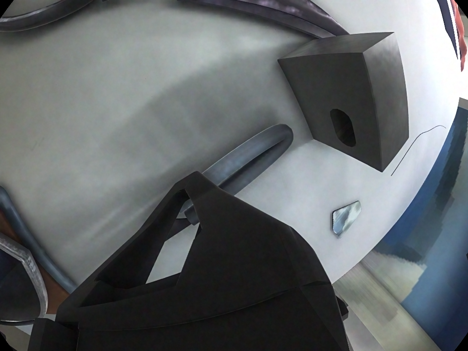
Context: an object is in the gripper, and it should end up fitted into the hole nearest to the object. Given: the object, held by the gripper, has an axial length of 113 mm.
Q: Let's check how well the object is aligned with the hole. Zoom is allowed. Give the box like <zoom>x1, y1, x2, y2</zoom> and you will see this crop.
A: <zoom>210, 10, 450, 250</zoom>
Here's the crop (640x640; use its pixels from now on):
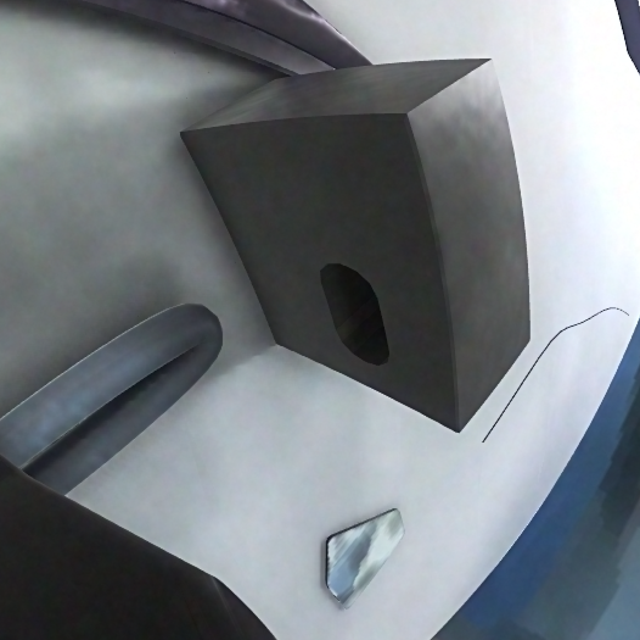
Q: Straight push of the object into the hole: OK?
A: Not yet. Tilt the object's tail end 4° away from the camera, pivoting on its leading end. Shift the object 17.4 mm down in the image and 8.3 mm towards the camera. Then slide it straight in.
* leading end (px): (215, 319)
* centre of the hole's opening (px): (355, 316)
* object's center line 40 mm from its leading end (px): (56, 440)
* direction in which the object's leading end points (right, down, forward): [0.79, -0.61, 0.07]
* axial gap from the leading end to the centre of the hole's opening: 21.6 mm
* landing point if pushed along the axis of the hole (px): (286, 263)
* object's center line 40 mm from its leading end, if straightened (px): (58, 442)
